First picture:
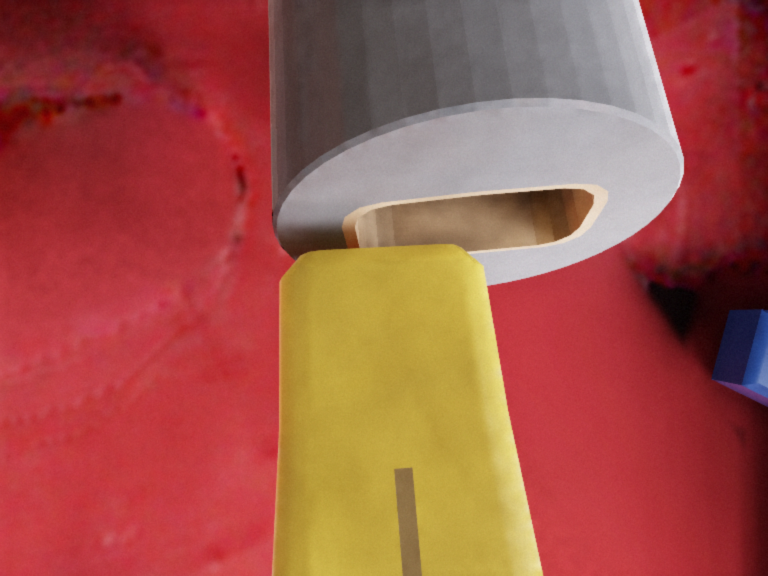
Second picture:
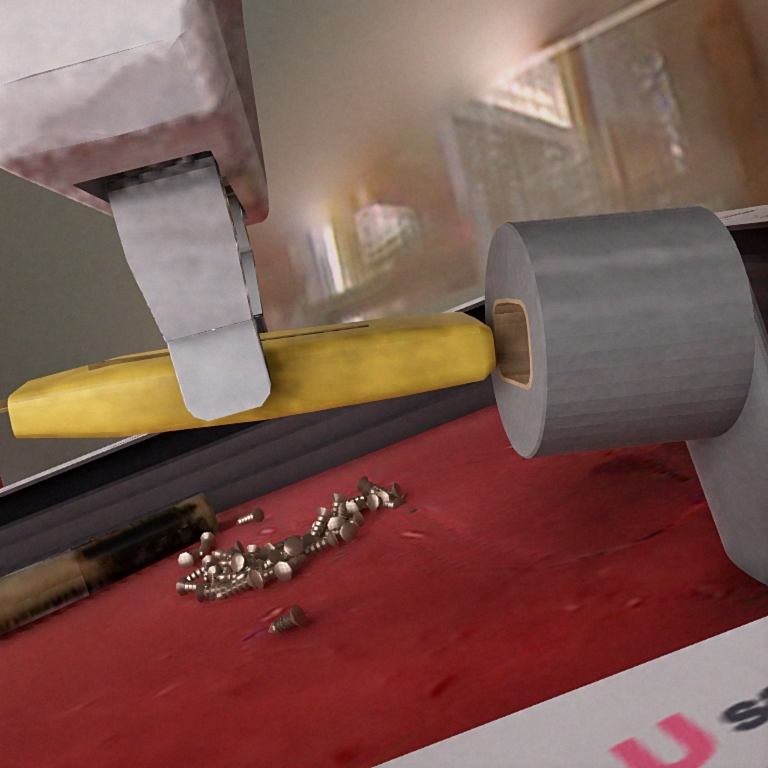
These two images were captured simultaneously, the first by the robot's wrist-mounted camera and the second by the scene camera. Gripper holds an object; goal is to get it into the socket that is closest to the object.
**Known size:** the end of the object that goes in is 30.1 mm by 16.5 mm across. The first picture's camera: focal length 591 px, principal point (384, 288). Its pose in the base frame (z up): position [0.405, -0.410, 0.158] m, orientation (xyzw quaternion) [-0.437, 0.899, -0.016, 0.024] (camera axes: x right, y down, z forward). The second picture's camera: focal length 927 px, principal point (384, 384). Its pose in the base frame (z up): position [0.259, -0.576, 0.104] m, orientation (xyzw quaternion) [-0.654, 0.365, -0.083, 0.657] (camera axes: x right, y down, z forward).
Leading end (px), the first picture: (380, 259)
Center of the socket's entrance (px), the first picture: (471, 226)
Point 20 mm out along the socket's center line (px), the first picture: (491, 369)
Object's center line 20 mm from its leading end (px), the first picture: (391, 407)
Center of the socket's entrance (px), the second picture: (510, 341)
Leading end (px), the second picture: (484, 342)
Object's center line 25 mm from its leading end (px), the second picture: (383, 357)
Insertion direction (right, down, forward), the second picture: [0.99, -0.10, 0.09]
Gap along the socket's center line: 3.4 mm
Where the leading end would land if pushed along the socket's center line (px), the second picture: (498, 341)
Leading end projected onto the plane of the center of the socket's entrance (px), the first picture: (378, 237)
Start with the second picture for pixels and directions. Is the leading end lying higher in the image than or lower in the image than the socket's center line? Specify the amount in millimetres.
0.4 mm higher
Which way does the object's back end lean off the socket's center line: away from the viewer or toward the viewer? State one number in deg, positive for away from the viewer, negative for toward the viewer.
1
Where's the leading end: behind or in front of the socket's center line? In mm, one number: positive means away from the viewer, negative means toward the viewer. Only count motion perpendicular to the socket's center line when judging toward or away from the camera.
12.9
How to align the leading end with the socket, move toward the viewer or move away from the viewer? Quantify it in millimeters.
12.9 mm toward
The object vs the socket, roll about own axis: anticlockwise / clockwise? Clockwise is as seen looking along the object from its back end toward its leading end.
Clockwise
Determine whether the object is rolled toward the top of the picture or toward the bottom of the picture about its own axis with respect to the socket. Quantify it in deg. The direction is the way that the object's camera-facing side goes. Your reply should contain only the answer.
7° down
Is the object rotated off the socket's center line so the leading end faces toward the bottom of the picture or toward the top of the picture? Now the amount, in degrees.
3° up
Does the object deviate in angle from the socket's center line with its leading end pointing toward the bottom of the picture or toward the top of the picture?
Up
